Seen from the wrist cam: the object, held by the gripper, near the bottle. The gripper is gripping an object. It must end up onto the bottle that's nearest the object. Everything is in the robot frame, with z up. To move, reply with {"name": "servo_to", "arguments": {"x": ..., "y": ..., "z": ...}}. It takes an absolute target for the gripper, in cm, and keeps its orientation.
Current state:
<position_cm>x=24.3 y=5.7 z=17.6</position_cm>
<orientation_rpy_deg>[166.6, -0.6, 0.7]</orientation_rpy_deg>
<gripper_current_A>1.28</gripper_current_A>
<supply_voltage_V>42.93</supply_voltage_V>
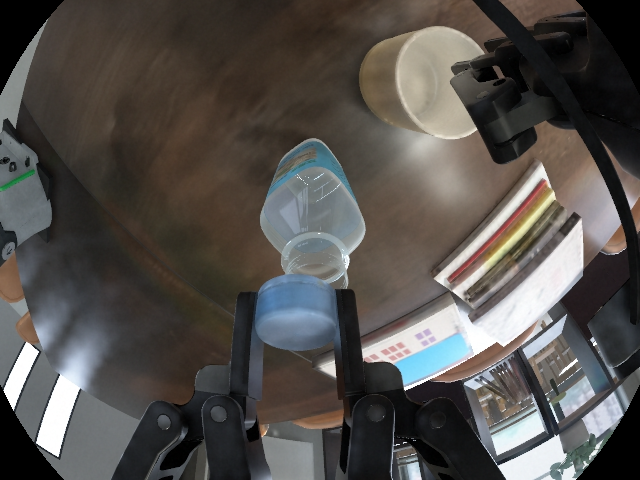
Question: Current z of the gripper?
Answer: 17.6 cm
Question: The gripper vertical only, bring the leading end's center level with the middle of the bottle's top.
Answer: {"name": "servo_to", "arguments": {"x": 24.3, "y": 5.7, "z": 16.8}}
